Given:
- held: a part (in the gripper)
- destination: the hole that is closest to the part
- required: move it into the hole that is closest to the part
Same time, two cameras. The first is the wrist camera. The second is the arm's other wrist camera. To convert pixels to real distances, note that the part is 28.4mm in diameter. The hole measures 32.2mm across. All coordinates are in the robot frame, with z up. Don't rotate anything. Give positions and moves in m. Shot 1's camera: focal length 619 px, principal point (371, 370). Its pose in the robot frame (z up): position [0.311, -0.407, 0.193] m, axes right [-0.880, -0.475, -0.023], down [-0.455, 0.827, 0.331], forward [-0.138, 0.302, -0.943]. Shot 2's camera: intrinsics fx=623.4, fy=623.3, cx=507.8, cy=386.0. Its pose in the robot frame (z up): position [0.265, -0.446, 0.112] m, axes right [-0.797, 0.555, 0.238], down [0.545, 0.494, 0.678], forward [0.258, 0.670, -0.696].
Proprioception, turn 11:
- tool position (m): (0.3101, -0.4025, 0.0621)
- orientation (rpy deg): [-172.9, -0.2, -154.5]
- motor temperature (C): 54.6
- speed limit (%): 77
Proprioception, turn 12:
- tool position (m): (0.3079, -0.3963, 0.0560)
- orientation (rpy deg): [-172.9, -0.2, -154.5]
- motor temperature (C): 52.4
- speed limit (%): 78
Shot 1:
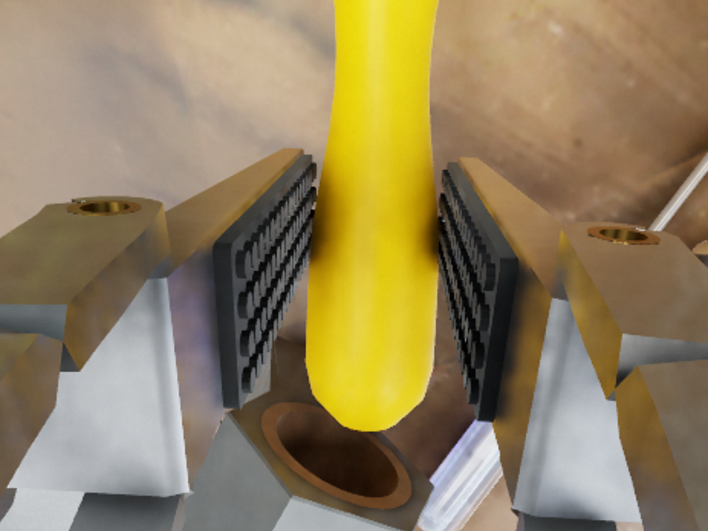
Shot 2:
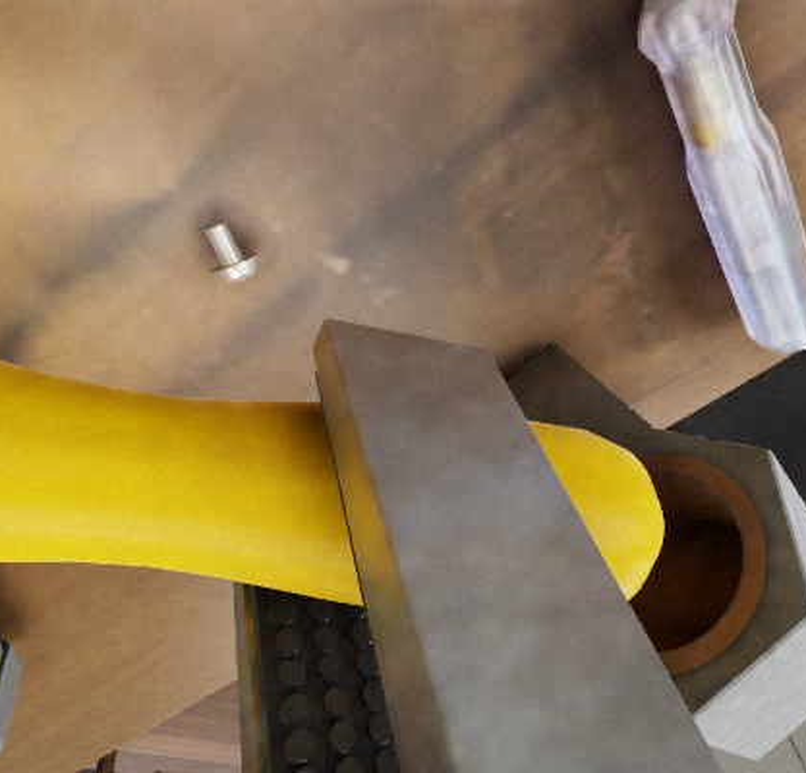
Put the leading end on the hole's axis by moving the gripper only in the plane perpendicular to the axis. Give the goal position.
(0.3099, -0.3963, 0.0565)
